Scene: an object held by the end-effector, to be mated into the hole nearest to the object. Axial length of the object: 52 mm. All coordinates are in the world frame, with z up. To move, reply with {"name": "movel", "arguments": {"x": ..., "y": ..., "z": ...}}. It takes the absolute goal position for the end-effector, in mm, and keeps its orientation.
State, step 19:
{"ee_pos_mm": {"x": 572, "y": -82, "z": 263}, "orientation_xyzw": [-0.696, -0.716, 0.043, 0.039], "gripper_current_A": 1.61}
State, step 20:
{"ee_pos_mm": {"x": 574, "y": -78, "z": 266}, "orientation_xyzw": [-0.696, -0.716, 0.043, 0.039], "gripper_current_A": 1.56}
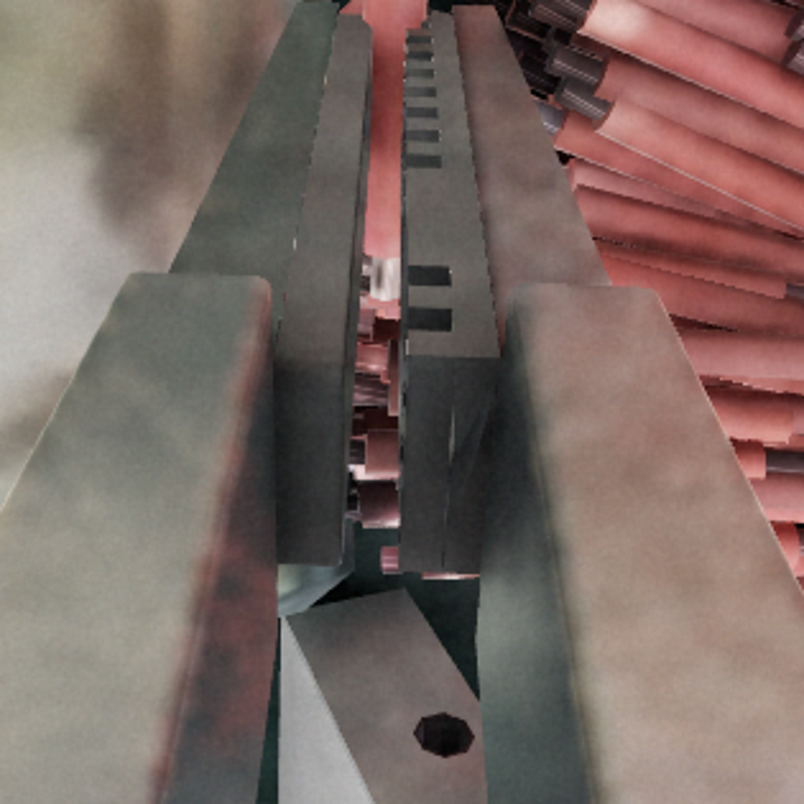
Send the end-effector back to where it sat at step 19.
{"name": "movel", "arguments": {"x": 572, "y": -82, "z": 263}}
